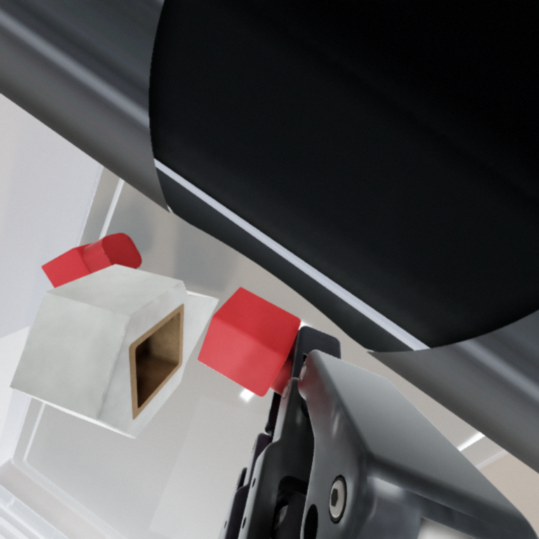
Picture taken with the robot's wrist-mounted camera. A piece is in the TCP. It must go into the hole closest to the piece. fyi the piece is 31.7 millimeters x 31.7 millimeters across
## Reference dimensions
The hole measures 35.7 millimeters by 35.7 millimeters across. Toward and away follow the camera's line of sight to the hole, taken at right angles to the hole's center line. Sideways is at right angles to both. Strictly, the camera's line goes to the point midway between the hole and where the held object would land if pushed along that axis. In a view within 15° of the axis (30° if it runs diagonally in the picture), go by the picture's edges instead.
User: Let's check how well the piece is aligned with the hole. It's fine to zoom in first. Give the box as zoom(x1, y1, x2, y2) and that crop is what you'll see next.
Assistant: zoom(0, 150, 320, 470)
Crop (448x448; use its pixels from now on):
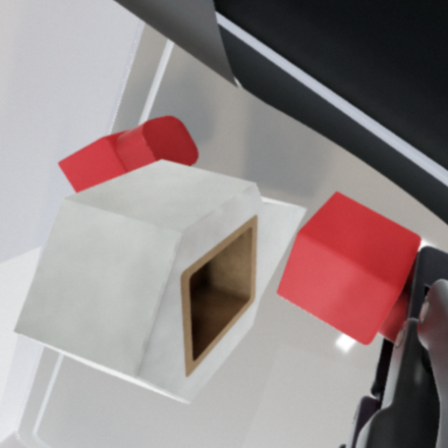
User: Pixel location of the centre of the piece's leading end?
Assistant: (307,240)
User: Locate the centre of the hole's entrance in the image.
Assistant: (224,289)
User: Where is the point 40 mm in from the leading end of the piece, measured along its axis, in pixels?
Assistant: (402,293)
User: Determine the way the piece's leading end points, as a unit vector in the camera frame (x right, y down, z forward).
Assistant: [-0.88, -0.46, 0.12]
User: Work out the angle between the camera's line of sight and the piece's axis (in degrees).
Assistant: 79°
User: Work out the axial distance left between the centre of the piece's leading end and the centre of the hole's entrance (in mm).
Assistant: 23.9 mm
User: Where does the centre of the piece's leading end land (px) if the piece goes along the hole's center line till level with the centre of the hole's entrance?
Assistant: (250,224)
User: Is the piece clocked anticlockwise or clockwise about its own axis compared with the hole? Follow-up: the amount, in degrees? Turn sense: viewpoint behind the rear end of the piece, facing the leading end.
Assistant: anticlockwise, 5°
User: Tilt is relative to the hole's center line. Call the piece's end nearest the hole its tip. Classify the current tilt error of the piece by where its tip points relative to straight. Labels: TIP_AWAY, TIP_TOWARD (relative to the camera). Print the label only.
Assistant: TIP_TOWARD
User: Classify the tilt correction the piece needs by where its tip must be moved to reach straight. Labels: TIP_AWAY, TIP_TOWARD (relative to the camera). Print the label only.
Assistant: TIP_AWAY
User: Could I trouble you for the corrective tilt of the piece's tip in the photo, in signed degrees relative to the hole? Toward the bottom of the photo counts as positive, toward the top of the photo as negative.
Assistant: +13°
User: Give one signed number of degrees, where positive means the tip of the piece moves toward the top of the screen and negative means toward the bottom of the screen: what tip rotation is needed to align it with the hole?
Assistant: -13
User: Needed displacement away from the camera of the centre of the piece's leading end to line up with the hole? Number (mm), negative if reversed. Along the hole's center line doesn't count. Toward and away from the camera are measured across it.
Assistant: -1.1
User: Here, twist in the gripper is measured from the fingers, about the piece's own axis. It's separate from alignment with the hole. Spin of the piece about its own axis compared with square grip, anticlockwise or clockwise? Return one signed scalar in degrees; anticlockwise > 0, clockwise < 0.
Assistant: 0
